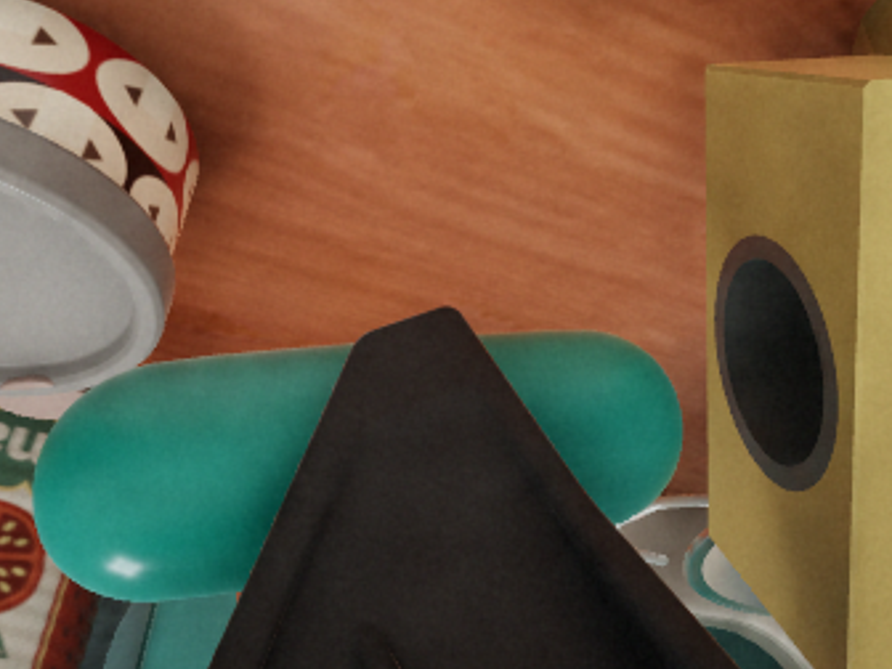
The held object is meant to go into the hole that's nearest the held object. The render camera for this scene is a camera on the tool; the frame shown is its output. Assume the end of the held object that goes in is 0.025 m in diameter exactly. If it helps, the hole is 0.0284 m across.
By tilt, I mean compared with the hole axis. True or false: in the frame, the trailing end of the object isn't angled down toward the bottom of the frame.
True
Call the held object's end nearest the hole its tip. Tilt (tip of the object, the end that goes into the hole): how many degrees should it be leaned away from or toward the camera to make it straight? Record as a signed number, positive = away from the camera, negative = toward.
-6°
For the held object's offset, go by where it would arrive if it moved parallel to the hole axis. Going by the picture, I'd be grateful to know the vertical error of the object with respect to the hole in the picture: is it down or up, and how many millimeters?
Down, 5.2 mm
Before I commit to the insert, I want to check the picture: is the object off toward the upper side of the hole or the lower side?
It's off toward the lower side in the picture.
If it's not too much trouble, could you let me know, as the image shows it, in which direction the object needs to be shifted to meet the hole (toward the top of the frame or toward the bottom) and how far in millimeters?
Toward the top of the frame, 5.2 mm
